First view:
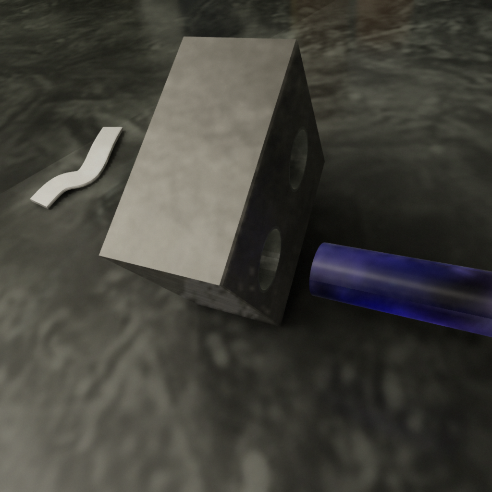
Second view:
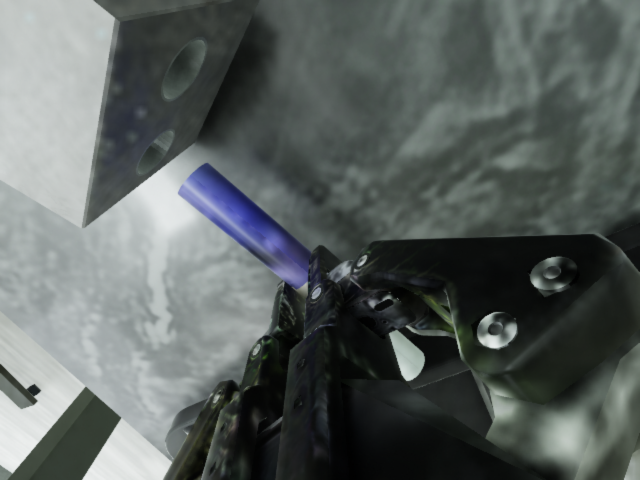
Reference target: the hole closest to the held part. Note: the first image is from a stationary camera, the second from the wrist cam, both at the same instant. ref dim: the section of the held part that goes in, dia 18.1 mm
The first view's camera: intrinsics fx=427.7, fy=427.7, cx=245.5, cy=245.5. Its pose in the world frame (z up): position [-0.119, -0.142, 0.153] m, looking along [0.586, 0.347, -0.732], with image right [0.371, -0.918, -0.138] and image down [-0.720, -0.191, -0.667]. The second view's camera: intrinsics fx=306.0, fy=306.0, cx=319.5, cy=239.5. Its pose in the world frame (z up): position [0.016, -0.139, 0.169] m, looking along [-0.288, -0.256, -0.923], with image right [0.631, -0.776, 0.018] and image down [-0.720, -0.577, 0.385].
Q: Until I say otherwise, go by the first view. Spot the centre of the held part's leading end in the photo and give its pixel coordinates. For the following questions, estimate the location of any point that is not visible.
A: (317, 268)
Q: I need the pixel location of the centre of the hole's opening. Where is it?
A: (270, 259)
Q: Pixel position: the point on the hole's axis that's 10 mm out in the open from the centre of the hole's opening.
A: (298, 265)
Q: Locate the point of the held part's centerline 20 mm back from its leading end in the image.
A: (381, 280)
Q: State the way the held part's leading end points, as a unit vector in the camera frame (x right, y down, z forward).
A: [-0.89, -0.15, 0.44]
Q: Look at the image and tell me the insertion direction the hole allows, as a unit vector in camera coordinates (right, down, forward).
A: [-0.92, -0.19, 0.35]
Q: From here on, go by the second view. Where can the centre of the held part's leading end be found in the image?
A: (192, 178)
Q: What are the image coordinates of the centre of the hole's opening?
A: (156, 152)
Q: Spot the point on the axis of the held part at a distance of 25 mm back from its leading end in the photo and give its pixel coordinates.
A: (241, 217)
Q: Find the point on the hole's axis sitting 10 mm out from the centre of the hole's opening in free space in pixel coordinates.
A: (178, 168)
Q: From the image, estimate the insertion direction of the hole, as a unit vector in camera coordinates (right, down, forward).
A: [-0.78, -0.58, -0.26]
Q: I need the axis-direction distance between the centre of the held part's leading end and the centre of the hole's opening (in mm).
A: 16.3
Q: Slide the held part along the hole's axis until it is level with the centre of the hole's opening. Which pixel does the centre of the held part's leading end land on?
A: (156, 152)
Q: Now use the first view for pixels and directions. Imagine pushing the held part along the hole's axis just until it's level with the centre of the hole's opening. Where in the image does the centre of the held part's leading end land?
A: (270, 258)
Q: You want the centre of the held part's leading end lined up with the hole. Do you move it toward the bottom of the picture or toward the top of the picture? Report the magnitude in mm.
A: 0.3 mm down
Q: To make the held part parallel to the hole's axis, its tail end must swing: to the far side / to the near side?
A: far side
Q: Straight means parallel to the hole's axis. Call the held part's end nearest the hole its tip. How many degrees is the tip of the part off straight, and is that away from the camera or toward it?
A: 6°, away from the camera
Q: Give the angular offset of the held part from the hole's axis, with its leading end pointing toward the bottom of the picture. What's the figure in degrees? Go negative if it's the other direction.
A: 2
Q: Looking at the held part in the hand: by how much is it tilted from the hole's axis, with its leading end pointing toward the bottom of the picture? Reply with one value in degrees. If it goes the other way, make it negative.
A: 2
